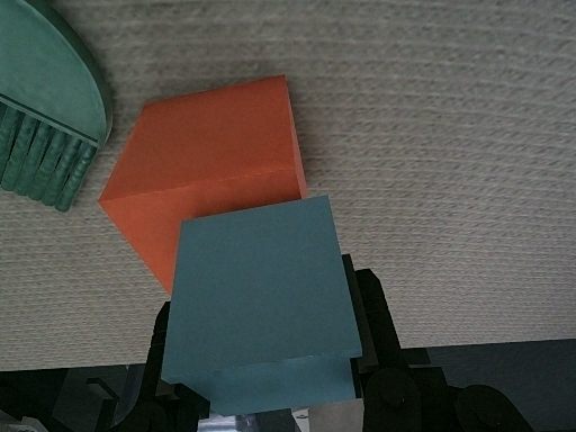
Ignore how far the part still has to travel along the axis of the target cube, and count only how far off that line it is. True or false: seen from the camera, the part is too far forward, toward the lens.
True

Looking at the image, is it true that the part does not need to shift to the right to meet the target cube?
Yes

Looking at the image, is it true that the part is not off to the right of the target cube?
No

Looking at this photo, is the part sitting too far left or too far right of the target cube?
It's sitting too far right.

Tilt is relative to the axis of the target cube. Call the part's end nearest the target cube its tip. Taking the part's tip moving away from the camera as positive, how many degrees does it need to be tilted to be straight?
5°

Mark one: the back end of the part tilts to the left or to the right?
right

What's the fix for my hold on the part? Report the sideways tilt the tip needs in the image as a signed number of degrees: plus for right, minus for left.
2°

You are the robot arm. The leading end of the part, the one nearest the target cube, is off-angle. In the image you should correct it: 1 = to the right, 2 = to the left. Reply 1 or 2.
1
